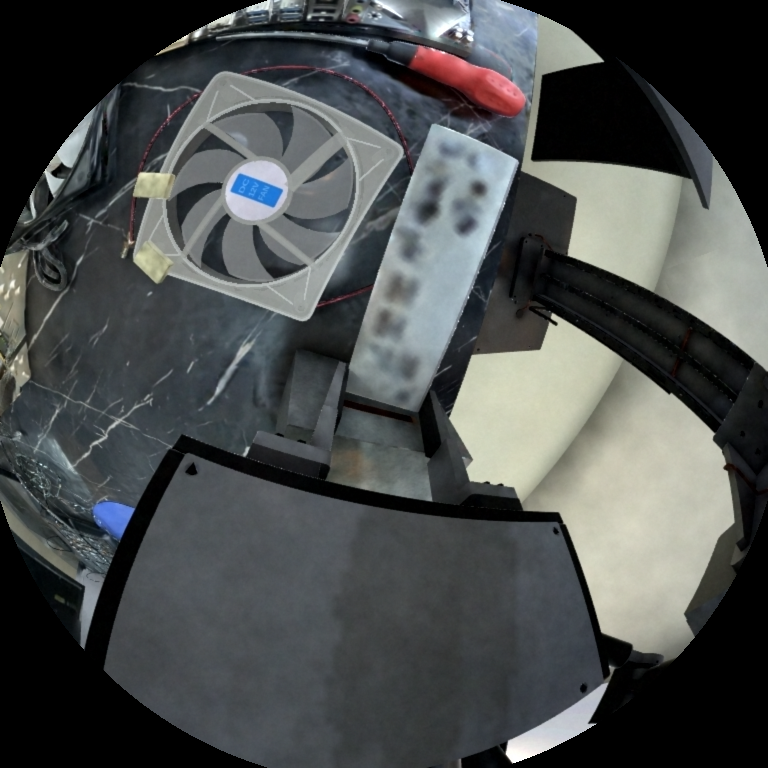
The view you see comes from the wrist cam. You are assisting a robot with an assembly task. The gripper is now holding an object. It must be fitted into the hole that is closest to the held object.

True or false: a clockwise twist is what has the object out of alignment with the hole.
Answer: True

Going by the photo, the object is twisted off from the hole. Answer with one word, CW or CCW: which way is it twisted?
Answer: CW

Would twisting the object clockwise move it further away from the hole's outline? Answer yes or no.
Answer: Yes

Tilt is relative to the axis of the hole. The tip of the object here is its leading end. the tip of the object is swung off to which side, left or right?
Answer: right
